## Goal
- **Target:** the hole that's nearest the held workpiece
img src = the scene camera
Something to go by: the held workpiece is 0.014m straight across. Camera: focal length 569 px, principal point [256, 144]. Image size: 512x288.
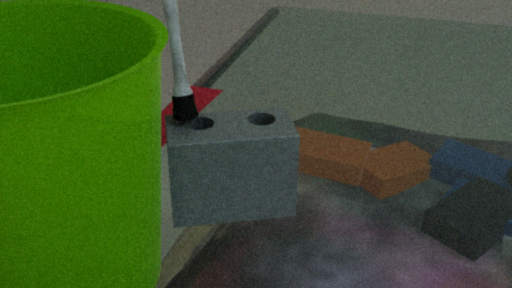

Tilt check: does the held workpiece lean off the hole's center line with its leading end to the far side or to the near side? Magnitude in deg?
13.0° to the near side

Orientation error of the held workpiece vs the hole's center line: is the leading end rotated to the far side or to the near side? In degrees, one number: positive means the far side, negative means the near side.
-13.0

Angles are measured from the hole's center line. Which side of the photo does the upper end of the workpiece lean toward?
The left.

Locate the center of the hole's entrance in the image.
[199, 123]

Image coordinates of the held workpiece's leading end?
[185, 117]

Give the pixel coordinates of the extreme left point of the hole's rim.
[185, 123]

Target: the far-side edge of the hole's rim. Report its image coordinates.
[199, 116]

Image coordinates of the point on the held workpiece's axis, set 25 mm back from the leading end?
[179, 71]

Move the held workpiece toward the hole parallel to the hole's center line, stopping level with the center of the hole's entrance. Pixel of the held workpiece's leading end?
[186, 122]

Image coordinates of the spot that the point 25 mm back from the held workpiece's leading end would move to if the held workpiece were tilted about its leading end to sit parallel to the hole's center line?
[183, 74]

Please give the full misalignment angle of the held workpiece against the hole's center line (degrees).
13.9
